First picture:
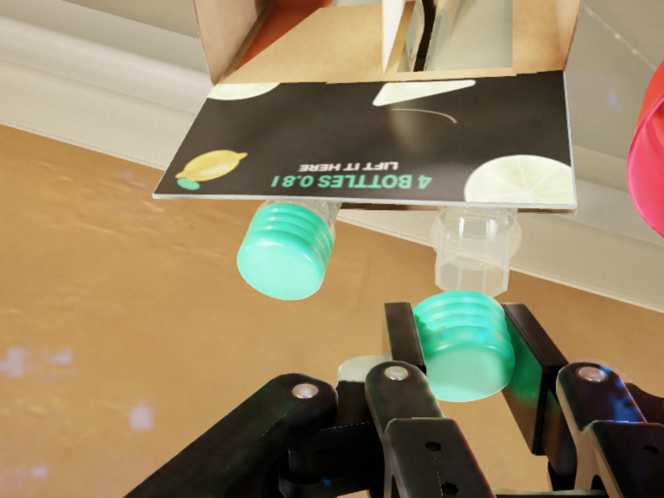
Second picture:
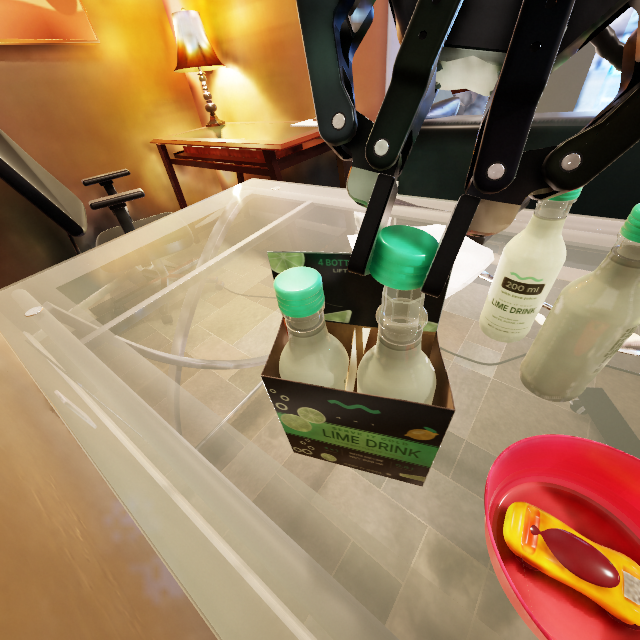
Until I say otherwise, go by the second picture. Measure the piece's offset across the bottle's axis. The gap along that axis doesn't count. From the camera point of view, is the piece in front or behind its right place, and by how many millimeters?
In front, 3.8 mm
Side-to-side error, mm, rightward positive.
-3.6 mm
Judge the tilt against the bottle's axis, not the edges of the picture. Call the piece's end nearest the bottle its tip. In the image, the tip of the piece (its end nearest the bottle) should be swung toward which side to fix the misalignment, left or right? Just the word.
right
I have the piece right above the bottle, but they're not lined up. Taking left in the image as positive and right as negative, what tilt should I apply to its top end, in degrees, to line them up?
12°
